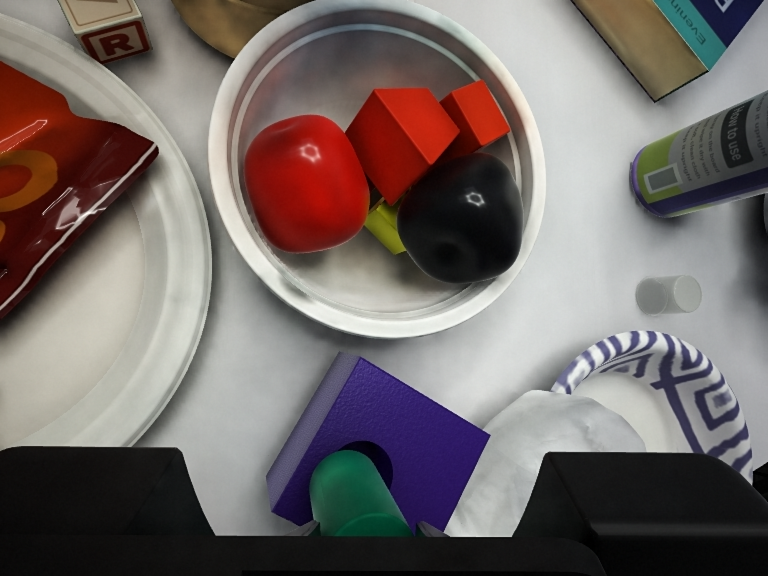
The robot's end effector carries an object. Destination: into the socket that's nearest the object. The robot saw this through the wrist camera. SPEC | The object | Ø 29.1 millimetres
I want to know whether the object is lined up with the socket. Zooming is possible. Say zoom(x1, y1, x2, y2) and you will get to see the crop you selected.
zoom(210, 370, 400, 560)
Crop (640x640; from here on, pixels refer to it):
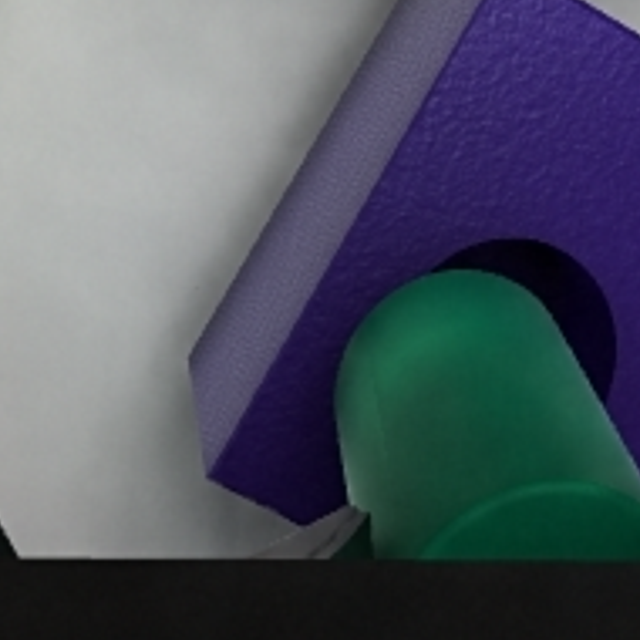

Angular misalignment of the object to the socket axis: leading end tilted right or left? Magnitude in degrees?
Right, 4°

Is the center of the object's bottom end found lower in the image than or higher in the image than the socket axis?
Lower

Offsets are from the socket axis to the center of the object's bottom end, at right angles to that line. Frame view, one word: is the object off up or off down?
down

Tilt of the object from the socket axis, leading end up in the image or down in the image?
Up

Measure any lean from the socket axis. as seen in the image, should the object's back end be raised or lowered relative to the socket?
it should be raised.

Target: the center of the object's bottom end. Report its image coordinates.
[452, 386]

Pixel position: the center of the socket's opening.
[503, 360]

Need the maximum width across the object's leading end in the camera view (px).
248 px

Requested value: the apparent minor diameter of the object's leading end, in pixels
223 px

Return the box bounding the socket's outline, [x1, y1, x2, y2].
[385, 237, 616, 484]

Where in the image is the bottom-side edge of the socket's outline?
[502, 484]

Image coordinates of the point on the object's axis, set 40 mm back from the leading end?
[508, 548]

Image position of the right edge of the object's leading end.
[568, 378]

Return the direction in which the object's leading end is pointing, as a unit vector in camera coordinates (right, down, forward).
[-0.22, 0.01, 0.98]

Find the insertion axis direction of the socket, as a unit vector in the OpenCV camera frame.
[-0.28, 0.08, 0.96]

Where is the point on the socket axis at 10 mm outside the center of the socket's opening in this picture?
[522, 385]

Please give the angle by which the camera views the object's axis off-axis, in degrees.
23°

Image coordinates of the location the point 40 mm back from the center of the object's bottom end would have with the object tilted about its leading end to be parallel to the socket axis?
[535, 514]

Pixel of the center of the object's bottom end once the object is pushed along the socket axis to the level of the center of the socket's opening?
[450, 382]
